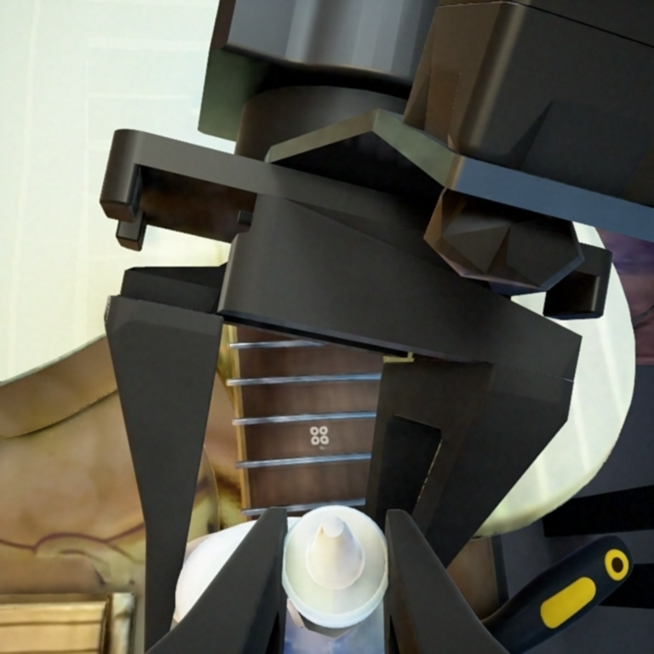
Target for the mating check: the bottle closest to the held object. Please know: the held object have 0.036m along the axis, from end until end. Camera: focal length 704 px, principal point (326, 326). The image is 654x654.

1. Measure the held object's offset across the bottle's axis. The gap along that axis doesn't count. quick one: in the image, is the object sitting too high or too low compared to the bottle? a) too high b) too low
a

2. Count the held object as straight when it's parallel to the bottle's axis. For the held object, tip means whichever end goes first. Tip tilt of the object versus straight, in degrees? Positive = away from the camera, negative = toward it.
+17°

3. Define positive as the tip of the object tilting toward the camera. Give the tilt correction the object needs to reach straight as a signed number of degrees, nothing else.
17

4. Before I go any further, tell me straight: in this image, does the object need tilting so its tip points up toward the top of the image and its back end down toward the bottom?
Yes

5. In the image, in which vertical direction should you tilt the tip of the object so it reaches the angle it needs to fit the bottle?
Up

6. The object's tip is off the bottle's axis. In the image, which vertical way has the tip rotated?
Down
